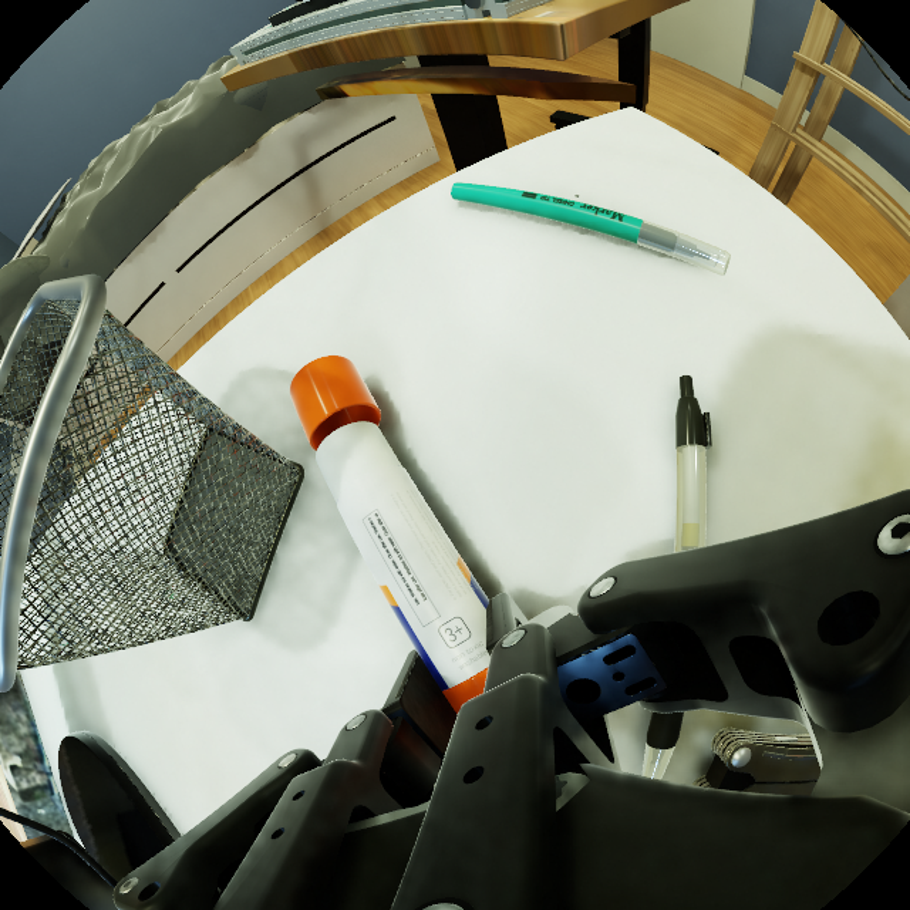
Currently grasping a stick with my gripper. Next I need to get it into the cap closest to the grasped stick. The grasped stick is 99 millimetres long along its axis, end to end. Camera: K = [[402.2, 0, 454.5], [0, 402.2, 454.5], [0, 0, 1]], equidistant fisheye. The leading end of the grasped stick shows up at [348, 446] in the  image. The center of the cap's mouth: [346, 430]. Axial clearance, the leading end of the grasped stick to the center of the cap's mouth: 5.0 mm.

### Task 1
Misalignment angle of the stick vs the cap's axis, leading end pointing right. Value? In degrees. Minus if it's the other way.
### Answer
-2

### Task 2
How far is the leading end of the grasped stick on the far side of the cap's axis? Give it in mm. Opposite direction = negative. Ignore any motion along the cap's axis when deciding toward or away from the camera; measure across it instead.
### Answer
2.3

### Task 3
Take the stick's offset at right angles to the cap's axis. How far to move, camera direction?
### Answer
2.3 mm toward the camera.

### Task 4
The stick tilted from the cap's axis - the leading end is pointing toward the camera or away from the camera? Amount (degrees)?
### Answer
away, 3°

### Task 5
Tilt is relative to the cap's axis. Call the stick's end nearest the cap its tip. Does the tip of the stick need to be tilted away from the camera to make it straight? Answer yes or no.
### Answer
no

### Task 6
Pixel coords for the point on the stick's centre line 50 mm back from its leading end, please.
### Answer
[419, 571]

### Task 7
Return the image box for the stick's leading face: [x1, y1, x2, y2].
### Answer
[315, 421, 380, 469]

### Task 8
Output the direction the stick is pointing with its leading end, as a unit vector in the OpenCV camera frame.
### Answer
[-0.52, -0.75, 0.40]

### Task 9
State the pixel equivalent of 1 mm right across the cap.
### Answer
2.9

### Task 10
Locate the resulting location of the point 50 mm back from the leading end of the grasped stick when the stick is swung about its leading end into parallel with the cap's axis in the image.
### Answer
[415, 575]

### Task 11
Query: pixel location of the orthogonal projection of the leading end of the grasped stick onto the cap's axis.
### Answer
[351, 441]

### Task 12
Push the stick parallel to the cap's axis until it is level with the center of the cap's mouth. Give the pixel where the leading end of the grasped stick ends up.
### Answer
[343, 435]
